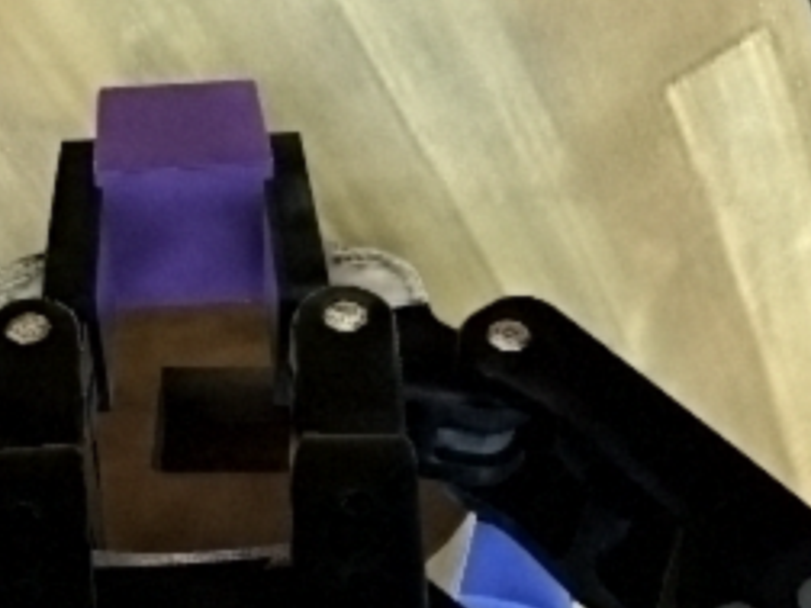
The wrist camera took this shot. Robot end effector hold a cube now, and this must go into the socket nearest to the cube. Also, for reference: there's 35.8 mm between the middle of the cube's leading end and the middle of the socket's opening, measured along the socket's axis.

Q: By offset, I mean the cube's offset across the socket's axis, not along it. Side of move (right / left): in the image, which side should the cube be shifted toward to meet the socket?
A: Right
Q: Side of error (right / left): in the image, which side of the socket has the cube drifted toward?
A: Left
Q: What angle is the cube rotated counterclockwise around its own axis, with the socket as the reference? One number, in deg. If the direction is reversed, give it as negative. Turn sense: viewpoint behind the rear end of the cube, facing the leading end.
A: 5
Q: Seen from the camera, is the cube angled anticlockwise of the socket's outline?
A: Yes
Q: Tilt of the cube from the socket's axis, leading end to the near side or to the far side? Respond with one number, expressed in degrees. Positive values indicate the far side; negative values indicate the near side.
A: 2
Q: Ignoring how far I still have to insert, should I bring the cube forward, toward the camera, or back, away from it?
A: I should bring it forward.
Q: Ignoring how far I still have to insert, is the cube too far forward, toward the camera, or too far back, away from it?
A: It's too far back.
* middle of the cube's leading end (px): (187, 255)
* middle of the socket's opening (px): (232, 417)
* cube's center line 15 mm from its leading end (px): (183, 180)
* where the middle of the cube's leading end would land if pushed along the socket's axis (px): (193, 410)
